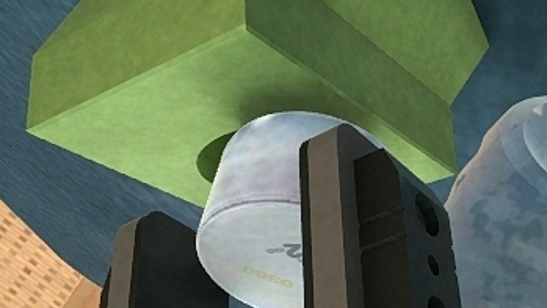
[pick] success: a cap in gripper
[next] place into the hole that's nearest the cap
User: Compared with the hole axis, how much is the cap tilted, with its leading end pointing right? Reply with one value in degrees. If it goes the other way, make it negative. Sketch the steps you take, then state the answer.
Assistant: Leading end at [312, 174]
20 mm back along its center line: [291, 261]
If it were straight, that would be at [316, 278]
The difference has a component of 24.5 px left
At about 5.87 px/mm, that's 24.5 / 5.87 = 4.2 mm
Its tail end leans asin(4.2 / 20) = 12° that way, so its leading end points right
So: +12

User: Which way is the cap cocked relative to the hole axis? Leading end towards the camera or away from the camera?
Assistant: Away

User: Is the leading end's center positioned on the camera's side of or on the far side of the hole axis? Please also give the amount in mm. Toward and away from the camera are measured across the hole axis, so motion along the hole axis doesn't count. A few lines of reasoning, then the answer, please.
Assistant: Leading end at [312, 174], hole at [282, 164]
Gap along the axis ≈ 8.7 mm
Pushed straight in, it lands at [310, 131]
Its miss has a component of 31.6 px towards the camera
Scale that way ≈ 2.32 px/mm
Offset = 31.6 / 2.32 = 13.6 mm
So: 13.6 mm to the camera's side

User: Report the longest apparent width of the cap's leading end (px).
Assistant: 181

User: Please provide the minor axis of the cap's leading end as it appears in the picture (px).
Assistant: 120

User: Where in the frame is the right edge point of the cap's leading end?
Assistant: [403, 185]

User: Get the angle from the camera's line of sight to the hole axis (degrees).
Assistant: 64

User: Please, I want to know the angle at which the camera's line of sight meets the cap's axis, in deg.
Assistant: 48

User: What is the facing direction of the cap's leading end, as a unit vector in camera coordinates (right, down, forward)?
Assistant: [0.20, -0.77, 0.61]

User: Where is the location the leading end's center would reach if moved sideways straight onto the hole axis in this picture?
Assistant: [283, 204]

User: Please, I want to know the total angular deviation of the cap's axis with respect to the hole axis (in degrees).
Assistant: 21
